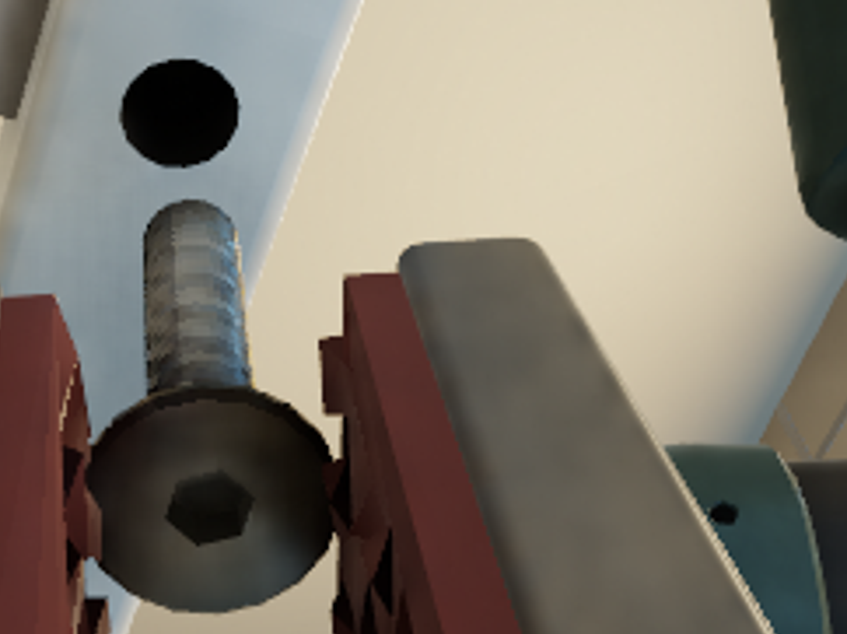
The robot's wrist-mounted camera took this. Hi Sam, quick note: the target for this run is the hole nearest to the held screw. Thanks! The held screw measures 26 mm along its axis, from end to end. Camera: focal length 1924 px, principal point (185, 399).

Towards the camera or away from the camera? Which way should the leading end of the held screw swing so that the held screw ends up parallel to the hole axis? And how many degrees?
6° towards

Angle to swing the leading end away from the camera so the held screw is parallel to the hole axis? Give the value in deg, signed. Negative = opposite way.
-6

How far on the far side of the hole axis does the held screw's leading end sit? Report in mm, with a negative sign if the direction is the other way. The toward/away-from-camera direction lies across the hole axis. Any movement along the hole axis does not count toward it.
3

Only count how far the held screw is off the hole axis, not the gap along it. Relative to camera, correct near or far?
Near

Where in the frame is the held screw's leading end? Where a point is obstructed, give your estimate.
(190, 238)

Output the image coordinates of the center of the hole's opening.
(179, 114)

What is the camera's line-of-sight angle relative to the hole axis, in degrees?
26

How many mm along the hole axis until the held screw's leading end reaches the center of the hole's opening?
9 mm

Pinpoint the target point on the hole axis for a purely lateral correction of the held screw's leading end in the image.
(187, 191)

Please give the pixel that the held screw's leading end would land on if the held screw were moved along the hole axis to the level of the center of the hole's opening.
(182, 159)

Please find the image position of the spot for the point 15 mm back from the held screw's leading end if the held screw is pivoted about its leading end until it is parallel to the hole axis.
(207, 407)

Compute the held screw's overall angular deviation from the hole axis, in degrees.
6
